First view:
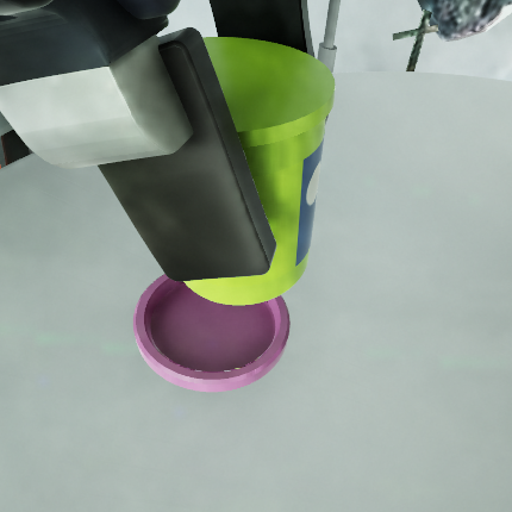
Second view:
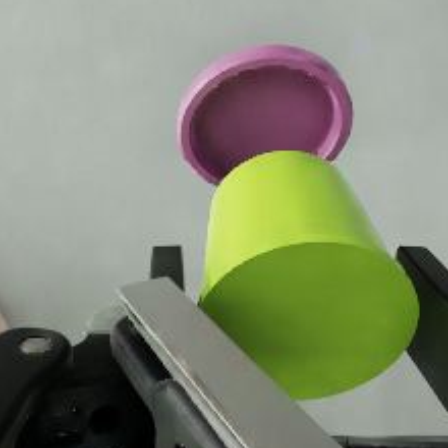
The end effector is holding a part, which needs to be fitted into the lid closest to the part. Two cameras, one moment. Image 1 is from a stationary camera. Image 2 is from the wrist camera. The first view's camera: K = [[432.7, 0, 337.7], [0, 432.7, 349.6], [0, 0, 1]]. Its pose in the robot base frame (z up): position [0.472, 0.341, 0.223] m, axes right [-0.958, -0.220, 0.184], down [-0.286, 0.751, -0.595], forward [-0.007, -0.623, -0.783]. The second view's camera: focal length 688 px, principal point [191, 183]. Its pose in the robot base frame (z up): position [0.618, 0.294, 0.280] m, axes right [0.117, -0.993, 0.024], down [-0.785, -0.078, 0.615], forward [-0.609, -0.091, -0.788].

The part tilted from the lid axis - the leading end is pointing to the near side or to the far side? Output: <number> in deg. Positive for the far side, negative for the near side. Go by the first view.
-3

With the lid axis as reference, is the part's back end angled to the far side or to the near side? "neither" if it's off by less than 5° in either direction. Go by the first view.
neither

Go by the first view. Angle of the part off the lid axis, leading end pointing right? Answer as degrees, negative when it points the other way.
6

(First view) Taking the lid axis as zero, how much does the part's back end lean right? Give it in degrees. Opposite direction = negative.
-6

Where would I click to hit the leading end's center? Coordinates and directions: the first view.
[244, 259]

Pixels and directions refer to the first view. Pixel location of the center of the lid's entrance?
[213, 314]

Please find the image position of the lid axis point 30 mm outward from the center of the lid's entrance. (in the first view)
[208, 239]

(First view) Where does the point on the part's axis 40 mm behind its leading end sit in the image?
[225, 107]

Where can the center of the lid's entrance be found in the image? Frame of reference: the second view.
[264, 129]

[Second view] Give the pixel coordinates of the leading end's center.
[280, 206]

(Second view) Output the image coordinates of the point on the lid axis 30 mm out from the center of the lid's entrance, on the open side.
[277, 195]

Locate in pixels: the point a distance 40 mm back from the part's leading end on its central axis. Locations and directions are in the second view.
[309, 305]

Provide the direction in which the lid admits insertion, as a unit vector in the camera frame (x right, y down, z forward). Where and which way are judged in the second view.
[-0.02, -0.62, 0.79]

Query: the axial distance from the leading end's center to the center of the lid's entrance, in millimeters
23.7 mm

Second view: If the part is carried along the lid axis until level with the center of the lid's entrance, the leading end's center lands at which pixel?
[270, 155]

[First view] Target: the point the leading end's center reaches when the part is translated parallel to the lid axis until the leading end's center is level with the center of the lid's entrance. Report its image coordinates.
[243, 315]
